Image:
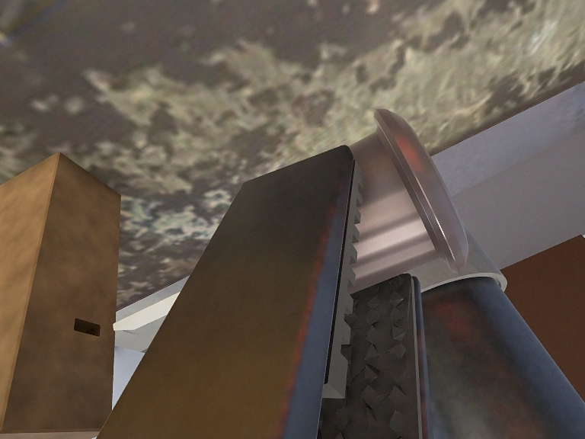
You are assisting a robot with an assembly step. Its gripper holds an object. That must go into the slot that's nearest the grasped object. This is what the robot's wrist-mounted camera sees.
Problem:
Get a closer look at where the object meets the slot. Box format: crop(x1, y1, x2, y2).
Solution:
crop(50, 240, 240, 430)
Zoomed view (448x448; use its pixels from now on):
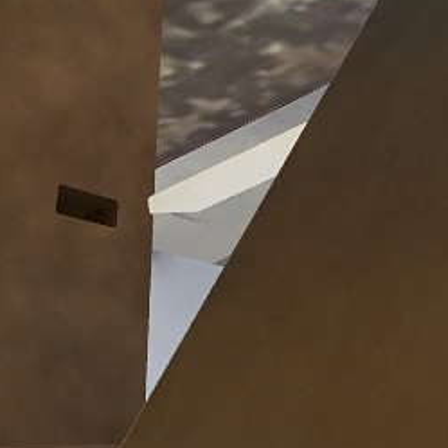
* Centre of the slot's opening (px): [88, 206]
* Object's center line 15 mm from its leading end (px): [263, 162]
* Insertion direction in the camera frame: [-0.89, 0.42, 0.15]
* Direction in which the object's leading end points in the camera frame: [-0.86, 0.43, 0.29]
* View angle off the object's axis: 42°
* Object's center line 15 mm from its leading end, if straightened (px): [275, 157]
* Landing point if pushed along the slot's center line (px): [99, 239]
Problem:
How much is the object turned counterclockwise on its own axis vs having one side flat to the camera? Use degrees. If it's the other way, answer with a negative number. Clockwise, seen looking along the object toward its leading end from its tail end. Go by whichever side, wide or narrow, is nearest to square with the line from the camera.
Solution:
-20
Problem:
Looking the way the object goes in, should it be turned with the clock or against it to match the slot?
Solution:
With it
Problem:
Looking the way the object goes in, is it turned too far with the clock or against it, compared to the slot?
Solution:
Against it
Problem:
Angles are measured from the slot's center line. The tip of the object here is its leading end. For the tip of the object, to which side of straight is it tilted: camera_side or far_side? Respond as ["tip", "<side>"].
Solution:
["tip", "far_side"]
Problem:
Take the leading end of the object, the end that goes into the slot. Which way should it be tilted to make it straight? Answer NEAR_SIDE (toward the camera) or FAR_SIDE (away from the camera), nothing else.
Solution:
NEAR_SIDE
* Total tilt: 9°
